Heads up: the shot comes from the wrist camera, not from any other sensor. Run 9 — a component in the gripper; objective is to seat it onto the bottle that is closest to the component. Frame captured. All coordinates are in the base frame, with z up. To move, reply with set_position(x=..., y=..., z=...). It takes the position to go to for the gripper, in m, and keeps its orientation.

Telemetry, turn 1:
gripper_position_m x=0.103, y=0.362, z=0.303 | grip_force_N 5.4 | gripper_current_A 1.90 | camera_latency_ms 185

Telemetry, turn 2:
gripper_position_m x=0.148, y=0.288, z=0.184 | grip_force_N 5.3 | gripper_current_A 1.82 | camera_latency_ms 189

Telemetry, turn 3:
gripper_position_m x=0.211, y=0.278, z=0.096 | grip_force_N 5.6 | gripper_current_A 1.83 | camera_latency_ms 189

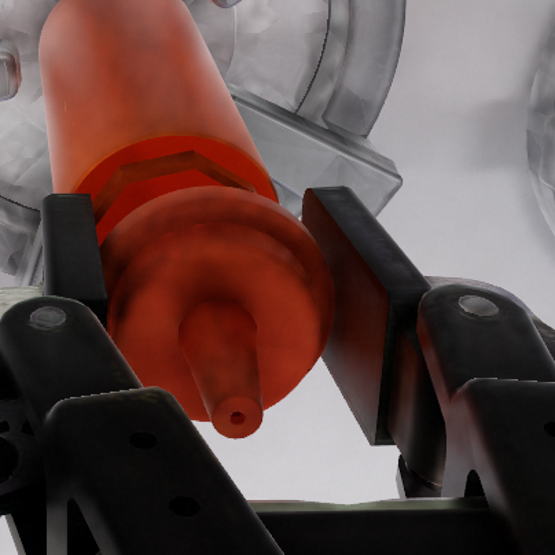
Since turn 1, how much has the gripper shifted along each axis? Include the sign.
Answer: x=0.108, y=-0.084, z=-0.207
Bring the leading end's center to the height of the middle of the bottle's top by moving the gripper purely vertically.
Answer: set_position(x=0.211, y=0.278, z=0.084)
